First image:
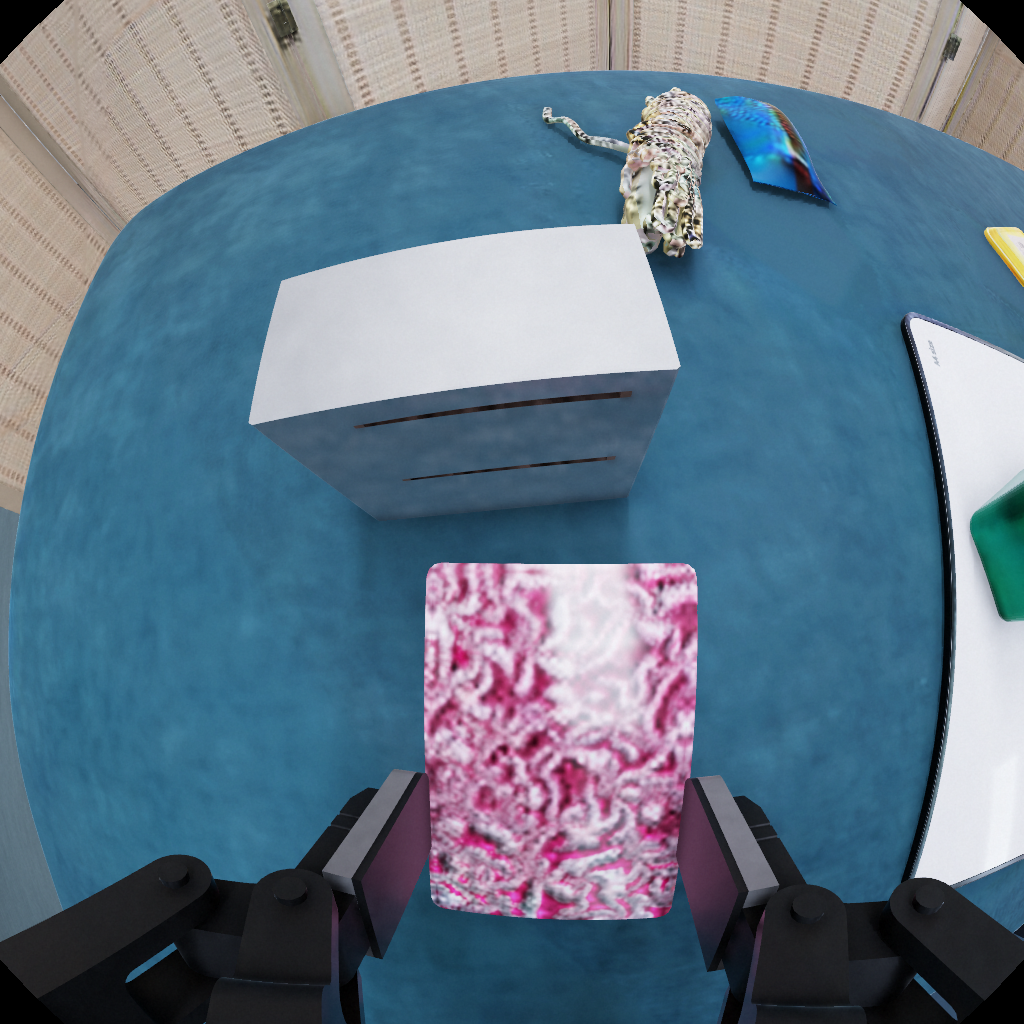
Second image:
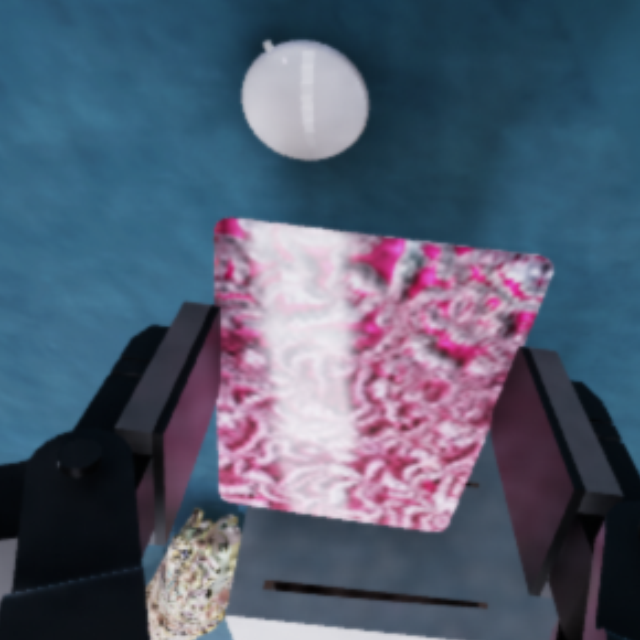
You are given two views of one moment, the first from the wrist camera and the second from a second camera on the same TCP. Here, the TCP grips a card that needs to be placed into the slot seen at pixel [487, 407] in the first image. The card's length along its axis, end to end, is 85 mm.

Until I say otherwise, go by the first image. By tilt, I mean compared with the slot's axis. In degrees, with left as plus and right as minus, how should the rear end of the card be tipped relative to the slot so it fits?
-5°

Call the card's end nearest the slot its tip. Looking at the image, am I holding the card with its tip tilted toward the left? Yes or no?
No

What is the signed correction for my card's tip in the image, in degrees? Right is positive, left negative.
-5°

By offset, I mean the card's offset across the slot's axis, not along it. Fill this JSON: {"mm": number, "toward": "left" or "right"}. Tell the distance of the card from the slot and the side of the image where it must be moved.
{"mm": 12.8, "toward": "left"}

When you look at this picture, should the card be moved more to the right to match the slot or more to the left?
left

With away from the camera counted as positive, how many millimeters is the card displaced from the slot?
5.4 mm

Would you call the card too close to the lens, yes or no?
No

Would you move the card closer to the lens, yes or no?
Yes

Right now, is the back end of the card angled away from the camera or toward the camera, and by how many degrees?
Away from the camera, 7 degrees

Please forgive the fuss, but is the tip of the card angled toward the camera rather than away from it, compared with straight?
Yes

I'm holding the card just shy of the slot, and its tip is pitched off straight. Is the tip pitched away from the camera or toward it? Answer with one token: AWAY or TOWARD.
TOWARD
